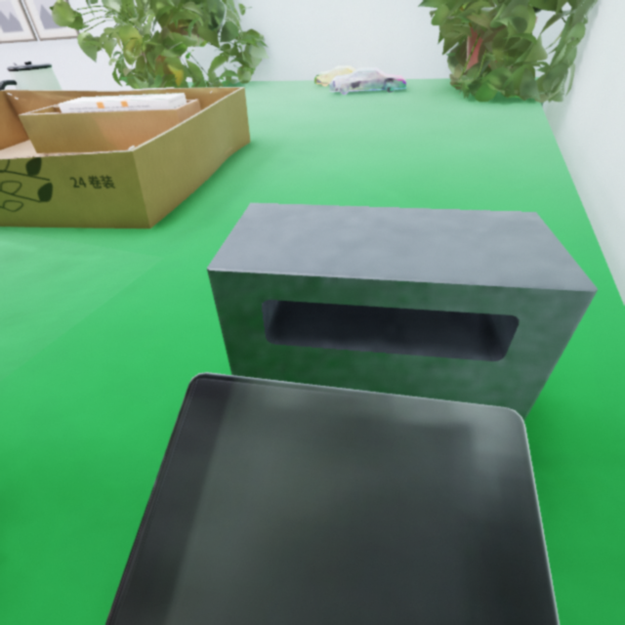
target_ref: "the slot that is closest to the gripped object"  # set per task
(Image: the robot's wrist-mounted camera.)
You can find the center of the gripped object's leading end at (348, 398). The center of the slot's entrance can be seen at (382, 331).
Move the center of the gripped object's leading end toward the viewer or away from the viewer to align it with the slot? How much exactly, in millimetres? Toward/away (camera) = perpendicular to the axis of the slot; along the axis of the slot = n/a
away, 5 mm

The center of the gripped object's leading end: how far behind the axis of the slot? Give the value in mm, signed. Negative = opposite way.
-5

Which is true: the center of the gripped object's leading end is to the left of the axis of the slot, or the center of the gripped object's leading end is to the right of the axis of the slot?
left

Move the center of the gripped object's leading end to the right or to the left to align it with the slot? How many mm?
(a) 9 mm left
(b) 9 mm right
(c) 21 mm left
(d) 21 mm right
b

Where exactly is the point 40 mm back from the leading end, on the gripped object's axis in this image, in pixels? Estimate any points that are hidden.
(330, 591)

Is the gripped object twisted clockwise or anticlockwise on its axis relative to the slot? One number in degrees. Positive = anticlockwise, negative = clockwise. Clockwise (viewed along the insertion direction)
-1

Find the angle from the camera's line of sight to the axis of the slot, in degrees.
41°

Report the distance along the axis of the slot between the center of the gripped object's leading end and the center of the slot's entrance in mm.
33 mm

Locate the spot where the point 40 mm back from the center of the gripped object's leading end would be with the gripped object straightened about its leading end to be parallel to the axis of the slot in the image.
(334, 583)

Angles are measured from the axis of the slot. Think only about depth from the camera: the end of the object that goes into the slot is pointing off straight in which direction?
Toward the camera

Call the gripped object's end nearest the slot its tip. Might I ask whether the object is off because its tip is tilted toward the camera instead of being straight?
Yes

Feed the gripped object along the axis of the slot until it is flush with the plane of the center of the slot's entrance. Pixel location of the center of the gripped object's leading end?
(354, 317)
